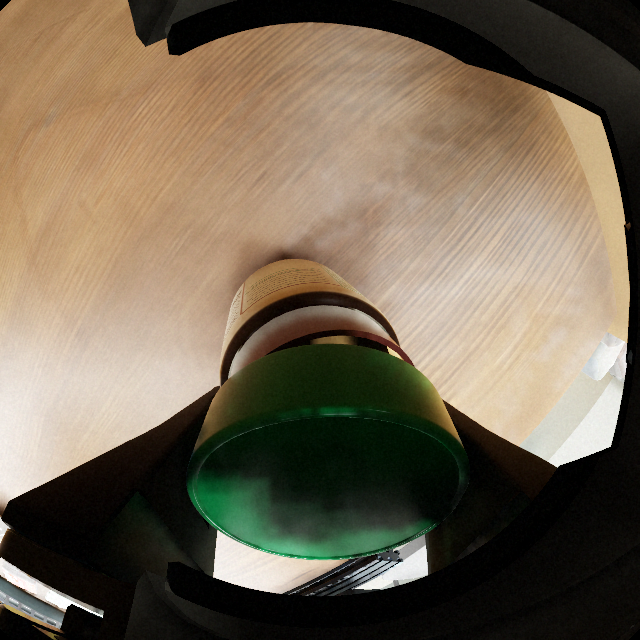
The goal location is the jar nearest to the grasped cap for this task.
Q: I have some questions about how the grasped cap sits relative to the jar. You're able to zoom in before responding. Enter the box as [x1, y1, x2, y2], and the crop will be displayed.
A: [100, 230, 450, 580]
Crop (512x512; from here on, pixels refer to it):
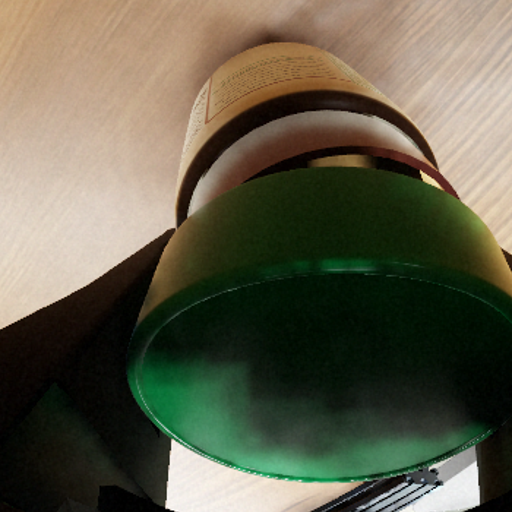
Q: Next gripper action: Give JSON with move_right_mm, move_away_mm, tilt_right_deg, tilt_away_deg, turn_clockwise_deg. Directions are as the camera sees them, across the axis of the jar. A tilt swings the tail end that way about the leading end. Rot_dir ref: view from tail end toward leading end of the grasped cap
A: {"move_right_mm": 3.4, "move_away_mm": -2.0, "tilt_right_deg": 12, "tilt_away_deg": 1, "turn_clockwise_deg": 0}
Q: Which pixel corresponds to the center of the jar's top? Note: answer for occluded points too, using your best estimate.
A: (336, 280)
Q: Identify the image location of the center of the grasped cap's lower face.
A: (332, 321)
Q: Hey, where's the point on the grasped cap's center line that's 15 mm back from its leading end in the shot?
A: (334, 386)
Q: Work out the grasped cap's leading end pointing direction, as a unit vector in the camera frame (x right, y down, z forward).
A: [-0.01, -0.41, 0.91]
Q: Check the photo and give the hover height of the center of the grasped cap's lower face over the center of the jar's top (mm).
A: 8.5
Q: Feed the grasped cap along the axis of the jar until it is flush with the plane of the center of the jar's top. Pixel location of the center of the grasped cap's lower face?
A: (322, 292)
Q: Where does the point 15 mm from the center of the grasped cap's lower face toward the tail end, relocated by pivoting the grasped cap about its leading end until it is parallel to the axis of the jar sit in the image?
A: (353, 382)
